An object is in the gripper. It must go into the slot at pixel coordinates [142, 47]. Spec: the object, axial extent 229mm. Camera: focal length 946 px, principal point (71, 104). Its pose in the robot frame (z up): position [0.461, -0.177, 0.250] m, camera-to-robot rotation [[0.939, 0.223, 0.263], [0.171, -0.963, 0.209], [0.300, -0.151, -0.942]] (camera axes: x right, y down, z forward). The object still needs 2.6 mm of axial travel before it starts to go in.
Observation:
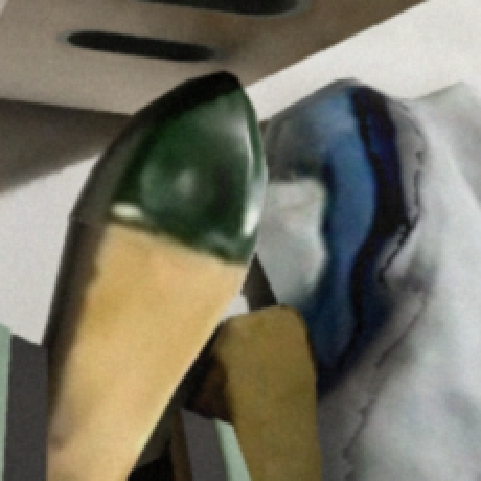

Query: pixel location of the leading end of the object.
(229, 75)

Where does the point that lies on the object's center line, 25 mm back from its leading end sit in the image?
(183, 184)

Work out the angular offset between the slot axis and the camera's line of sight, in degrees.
75.6

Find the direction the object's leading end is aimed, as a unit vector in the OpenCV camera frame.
[0.41, -0.89, 0.22]

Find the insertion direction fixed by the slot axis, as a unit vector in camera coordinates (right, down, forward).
[0.09, -0.98, 0.18]

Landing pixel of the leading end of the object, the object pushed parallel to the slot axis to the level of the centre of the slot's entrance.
(229, 63)

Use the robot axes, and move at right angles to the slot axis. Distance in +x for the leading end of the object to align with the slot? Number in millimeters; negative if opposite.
-20.1

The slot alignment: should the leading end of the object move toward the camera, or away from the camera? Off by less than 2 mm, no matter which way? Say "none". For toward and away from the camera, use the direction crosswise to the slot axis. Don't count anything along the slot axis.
Toward

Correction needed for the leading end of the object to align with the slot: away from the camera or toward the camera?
Toward

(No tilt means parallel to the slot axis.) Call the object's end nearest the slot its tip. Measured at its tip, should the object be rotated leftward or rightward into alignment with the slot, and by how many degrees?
Leftward, 18.6°

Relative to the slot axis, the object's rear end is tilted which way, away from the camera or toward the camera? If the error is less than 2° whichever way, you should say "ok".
Toward

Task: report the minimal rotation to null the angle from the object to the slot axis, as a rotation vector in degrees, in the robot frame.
[-3, 0, 19]

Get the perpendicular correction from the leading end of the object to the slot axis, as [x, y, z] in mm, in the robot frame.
[-20.1, -1.8, 1.4]

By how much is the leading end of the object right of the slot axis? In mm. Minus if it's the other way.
18.0

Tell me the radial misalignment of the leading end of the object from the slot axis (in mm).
20.2
